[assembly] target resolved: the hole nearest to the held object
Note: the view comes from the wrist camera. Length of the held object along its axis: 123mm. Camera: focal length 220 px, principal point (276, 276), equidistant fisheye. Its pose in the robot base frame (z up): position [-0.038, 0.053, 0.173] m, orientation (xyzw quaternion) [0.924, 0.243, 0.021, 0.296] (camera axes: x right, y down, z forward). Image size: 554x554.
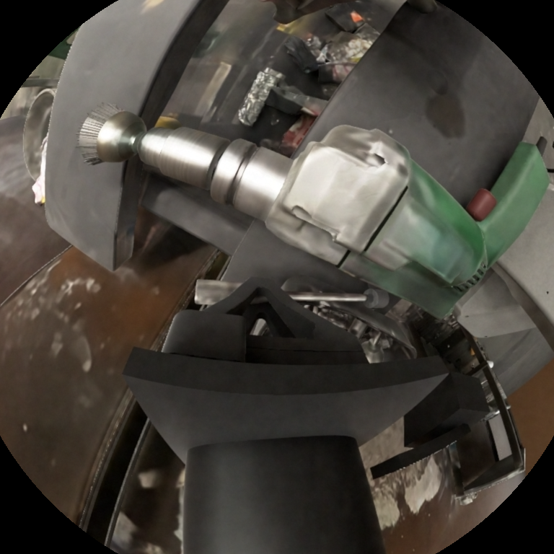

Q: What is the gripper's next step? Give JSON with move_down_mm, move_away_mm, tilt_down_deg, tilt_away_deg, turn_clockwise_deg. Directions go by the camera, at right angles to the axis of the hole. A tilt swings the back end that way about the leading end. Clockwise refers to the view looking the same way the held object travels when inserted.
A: {"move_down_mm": 0.4, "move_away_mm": -0.4, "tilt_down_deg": -1, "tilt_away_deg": -20, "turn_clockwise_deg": 0}

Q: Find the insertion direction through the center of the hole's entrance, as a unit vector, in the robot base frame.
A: [0.86, 0.00, -0.50]

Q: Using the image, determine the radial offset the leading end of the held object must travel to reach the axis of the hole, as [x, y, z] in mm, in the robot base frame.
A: [0.3, 0.0, 0.5]
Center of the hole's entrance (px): (370, 298)
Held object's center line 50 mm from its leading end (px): (308, 296)
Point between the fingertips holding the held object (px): (260, 289)
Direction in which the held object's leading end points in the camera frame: [0.96, 0.06, 0.26]
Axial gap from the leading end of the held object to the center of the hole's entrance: 4.0 mm
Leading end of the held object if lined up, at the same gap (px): (367, 298)
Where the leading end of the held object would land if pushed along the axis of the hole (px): (369, 297)
